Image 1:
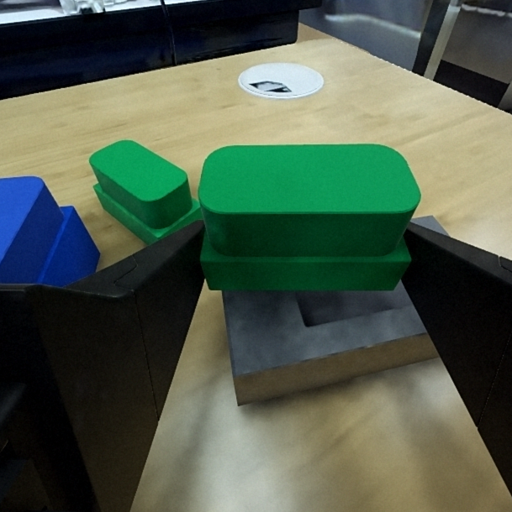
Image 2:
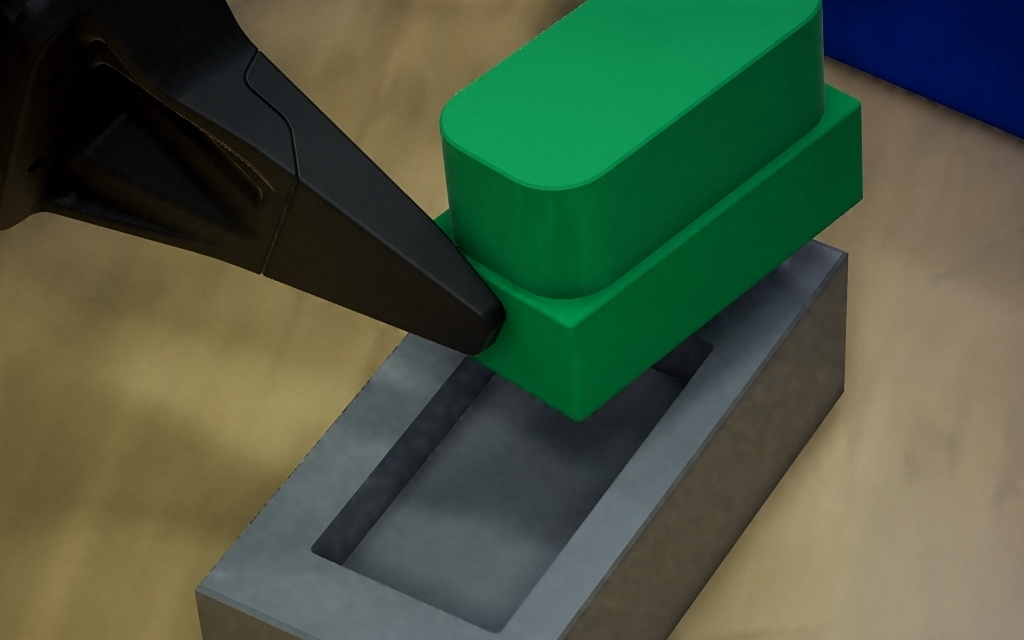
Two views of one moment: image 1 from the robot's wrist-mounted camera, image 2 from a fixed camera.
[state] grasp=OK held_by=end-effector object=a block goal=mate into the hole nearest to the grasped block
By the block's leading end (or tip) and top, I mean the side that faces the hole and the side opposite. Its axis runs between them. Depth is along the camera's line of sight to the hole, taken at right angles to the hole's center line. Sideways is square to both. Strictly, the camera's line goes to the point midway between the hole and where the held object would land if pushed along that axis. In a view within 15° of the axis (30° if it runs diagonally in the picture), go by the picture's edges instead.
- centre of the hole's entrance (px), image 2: (516, 445)
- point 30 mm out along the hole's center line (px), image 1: (388, 224)
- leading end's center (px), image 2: (647, 262)
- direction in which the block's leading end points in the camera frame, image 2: [0.08, 0.73, 0.68]

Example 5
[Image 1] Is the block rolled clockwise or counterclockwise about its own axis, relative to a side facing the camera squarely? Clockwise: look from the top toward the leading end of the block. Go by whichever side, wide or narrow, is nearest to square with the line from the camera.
counterclockwise

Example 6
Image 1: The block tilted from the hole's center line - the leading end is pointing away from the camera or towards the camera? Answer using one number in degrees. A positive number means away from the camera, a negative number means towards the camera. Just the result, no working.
4

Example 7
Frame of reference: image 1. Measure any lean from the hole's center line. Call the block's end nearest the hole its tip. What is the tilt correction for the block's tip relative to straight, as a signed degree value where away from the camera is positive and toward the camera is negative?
-4°
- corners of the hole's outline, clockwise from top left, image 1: (282, 254), (416, 231), (464, 293), (305, 327)
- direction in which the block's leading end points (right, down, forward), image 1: [0.03, 0.69, 0.72]

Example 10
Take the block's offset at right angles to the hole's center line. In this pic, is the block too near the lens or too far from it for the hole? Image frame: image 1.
Too near
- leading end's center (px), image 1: (297, 251)
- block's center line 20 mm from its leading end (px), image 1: (301, 217)

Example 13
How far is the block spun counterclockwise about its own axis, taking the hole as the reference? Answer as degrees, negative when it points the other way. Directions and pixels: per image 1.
-13

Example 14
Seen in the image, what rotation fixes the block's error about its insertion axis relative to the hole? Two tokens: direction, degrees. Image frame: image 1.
anticlockwise 13
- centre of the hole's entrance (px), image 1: (368, 273)
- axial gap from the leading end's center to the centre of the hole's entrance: 15.1 mm
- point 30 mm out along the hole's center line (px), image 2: (507, 305)
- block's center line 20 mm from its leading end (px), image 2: (640, 160)
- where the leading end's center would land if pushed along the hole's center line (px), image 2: (649, 332)
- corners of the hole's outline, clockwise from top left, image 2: (533, 272), (716, 345), (497, 635), (307, 551)
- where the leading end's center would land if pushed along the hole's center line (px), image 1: (294, 273)

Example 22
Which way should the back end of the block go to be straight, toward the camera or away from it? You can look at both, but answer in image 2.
Toward the camera, by 4°.

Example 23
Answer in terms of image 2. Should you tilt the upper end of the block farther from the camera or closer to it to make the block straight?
closer

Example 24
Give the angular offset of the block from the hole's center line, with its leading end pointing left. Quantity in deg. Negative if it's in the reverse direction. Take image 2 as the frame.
-2

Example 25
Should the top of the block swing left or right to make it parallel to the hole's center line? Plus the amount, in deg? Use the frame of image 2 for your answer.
2° right
